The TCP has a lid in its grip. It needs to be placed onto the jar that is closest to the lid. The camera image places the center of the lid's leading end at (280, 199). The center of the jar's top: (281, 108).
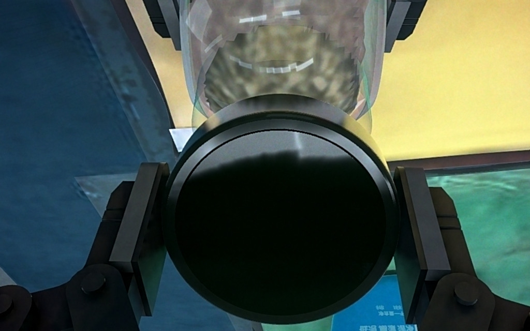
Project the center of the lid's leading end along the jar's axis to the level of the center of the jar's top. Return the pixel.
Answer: (282, 107)
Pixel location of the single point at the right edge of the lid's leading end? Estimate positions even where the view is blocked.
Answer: (390, 201)
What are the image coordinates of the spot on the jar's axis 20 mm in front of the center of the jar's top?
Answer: (280, 151)
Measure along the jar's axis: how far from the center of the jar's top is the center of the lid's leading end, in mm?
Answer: 39.6 mm
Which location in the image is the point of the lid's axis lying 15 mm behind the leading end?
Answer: (279, 222)
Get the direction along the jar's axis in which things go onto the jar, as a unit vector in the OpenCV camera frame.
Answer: [0.03, -0.76, 0.65]
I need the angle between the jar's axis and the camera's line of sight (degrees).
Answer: 43 deg
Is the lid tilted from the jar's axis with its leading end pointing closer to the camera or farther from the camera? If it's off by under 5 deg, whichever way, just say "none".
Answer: farther
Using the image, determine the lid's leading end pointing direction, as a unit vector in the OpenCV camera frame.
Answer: [0.05, -0.37, 0.93]
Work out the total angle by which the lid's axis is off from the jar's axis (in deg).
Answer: 27 deg
